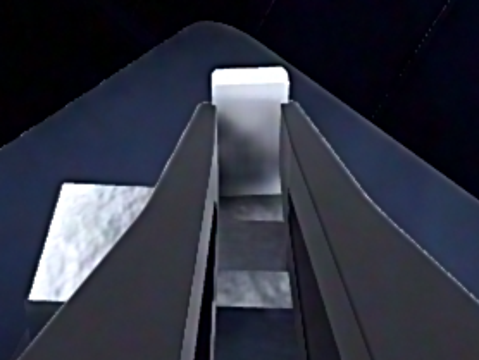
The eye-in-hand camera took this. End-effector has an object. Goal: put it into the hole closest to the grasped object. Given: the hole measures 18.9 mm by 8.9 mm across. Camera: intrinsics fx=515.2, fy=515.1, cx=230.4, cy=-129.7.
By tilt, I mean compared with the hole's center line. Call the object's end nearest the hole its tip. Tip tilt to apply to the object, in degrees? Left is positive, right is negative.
+5.7°

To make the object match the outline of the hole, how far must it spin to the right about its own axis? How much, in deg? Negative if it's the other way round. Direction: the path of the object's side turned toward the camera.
-1.4

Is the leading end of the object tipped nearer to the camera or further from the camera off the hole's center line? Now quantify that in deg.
nearer, 3.7°

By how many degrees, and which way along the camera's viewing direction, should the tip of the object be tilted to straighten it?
3.7° away from the camera

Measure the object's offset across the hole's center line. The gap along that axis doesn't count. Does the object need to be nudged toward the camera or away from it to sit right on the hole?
Toward it

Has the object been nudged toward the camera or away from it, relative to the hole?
Away from it

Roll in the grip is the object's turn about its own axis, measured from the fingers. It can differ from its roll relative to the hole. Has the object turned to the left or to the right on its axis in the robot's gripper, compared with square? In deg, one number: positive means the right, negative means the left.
1.1
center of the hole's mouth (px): (248, 244)
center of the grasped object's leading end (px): (250, 185)
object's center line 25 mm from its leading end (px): (249, 87)
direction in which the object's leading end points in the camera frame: [0.02, 0.94, 0.34]
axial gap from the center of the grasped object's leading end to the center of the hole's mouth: 2.6 mm
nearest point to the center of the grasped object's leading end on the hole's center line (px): (249, 235)
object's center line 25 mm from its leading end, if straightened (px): (262, 96)
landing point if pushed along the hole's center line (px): (249, 193)
